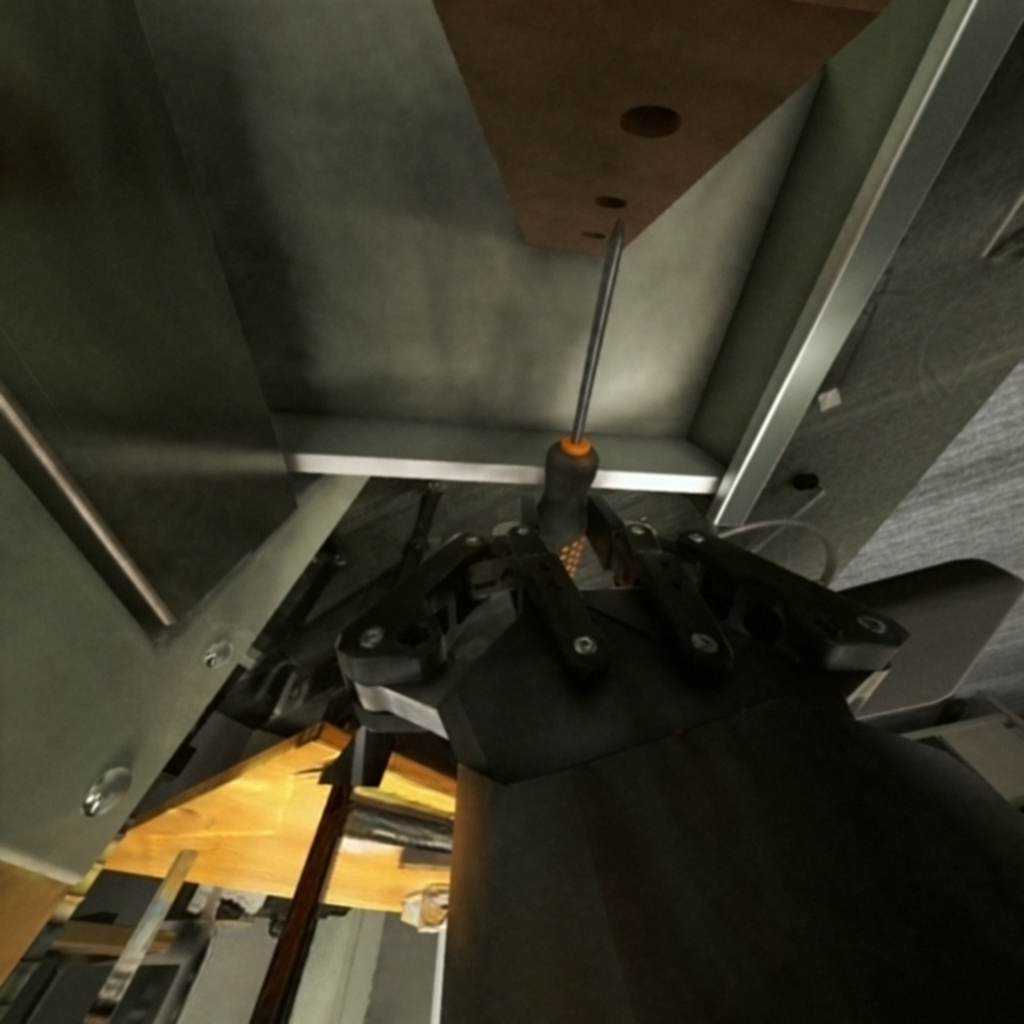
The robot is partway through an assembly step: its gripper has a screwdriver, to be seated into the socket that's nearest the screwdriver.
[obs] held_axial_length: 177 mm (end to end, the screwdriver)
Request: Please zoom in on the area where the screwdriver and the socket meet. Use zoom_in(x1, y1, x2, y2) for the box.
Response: zoom_in(540, 170, 700, 330)
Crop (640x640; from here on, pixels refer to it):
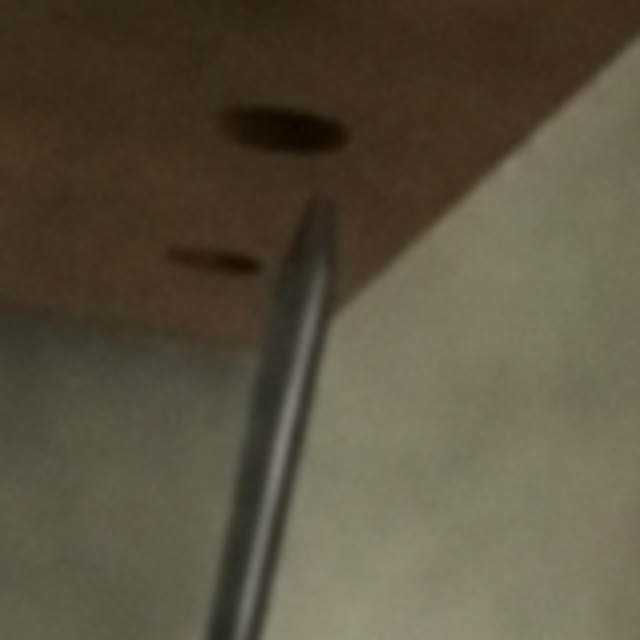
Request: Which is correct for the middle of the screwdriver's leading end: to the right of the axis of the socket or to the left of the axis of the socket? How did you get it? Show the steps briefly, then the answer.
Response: Leading end at (323, 195), socket at (278, 131)
Gap along the axis ≈ 2.3 mm
Pushed straight in, it lands at (333, 150)
Its miss has a component of 58.3 px to the right
Scale that way ≈ 15.12 px/mm
Offset = 58.3 / 15.12 = 3.9 mm
=> right
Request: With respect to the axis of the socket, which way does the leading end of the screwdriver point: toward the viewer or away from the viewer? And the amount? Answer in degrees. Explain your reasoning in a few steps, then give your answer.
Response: If it were straight, the screwdriver would be seen about 79° from end-on
It's seen about 90° from end-on
Its rear end leans 90 - 79 = 11° away from the viewer, so its leading end points toward the viewer
=> toward, 11 degrees
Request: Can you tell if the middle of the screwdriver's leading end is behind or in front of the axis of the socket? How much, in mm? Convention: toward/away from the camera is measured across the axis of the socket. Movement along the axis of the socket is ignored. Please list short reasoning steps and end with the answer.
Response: Leading end at (323, 195), socket at (278, 131)
Gap along the axis ≈ 2.3 mm
Pushed straight in, it lands at (333, 150)
Its miss has a component of 12.3 px away from the viewer
Scale that way ≈ 4.52 px/mm
Offset = 12.3 / 4.52 = 2.7 mm
=> behind, 2.7 mm
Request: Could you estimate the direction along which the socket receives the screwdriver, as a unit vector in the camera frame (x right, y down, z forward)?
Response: [0.14, -0.84, -0.53]
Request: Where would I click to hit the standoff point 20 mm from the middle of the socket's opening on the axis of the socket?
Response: (199, 492)
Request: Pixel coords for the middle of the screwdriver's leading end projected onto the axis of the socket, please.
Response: (268, 177)
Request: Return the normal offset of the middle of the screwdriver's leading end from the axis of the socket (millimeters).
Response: 4.7 mm
